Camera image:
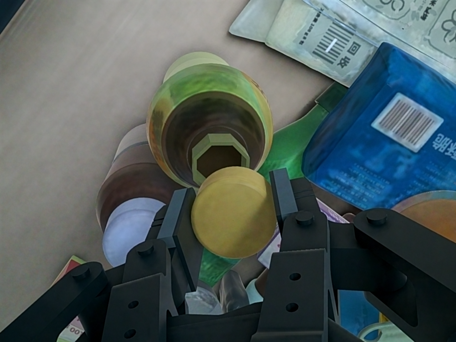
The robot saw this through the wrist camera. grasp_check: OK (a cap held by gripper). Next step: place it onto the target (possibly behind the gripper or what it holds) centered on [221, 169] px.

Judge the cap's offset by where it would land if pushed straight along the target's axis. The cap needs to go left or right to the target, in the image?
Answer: Left
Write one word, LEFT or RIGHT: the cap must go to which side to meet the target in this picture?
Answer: LEFT
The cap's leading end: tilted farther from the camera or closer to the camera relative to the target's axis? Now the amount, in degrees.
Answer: 8.9° farther
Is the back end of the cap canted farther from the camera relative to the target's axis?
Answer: no
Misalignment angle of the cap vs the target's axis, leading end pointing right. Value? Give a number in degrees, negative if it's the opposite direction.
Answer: +9.3
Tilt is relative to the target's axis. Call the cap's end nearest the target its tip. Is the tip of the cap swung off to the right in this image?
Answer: Yes.
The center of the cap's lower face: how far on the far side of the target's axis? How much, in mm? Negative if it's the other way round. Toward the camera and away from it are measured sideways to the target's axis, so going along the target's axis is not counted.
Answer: +7.7
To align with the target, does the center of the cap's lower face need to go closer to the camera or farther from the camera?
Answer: closer
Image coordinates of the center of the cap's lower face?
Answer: [236, 204]
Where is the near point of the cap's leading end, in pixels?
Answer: [225, 166]
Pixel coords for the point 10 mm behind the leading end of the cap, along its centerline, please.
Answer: [234, 213]
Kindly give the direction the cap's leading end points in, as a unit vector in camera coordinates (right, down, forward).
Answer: [0.08, -0.26, 0.96]
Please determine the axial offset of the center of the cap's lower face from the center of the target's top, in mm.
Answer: 20.5
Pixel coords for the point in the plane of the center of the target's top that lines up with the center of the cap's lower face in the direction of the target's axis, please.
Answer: [229, 183]
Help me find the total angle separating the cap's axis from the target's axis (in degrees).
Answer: 12.8
